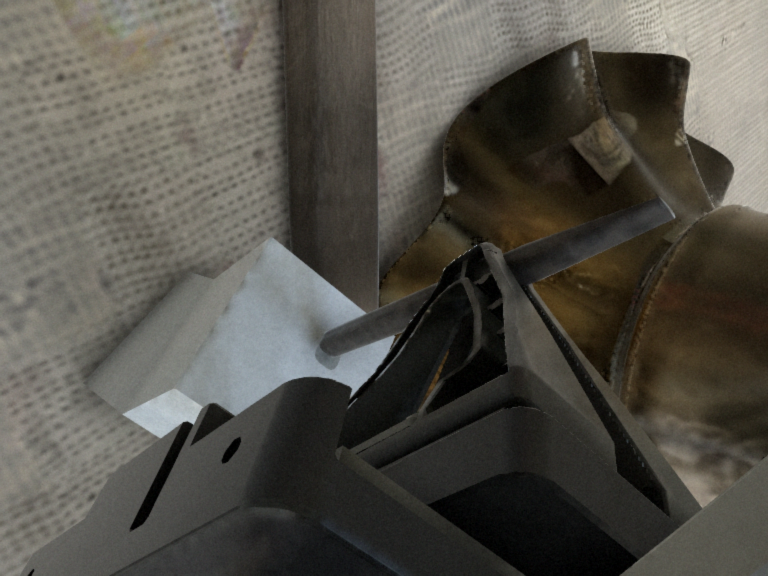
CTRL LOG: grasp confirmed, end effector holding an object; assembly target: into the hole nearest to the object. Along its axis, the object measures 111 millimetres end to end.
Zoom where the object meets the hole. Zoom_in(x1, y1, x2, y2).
zoom_in(270, 280, 380, 390)
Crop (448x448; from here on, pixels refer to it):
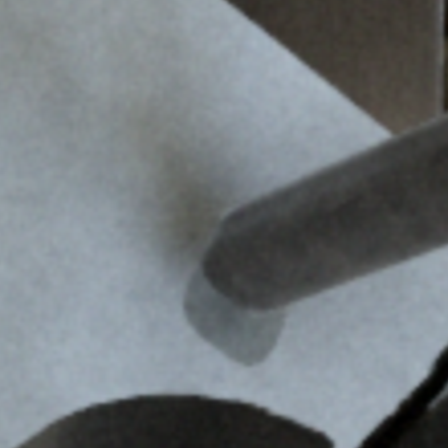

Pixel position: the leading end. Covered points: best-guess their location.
[240, 264]

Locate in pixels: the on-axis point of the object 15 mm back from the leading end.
[356, 217]

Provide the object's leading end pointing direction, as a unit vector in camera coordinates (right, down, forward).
[-0.60, 0.28, 0.75]

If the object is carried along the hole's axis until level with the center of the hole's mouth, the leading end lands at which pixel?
[221, 272]

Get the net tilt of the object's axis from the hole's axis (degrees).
1
